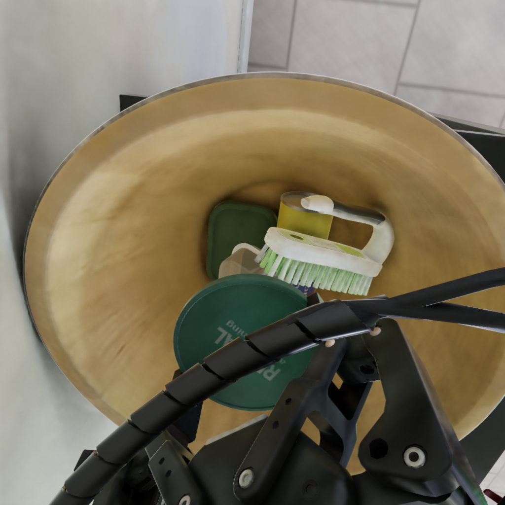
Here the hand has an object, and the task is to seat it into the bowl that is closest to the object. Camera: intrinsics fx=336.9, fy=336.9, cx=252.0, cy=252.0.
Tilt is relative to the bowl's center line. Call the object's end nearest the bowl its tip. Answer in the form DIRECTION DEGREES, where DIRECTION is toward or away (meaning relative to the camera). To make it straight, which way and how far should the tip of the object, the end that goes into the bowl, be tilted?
toward 7.2
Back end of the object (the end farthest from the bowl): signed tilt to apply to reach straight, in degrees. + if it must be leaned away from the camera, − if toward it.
7.2°
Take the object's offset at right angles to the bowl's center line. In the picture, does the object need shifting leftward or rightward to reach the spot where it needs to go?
It needs shifting rightward.
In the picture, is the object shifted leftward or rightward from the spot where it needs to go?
It's shifted leftward.
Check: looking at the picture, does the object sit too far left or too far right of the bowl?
Too far left
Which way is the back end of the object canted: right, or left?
It's canted right.
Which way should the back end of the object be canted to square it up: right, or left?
It should be canted left.
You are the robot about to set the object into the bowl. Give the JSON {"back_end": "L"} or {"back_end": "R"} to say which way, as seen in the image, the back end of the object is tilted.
{"back_end": "R"}
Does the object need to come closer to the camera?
No.
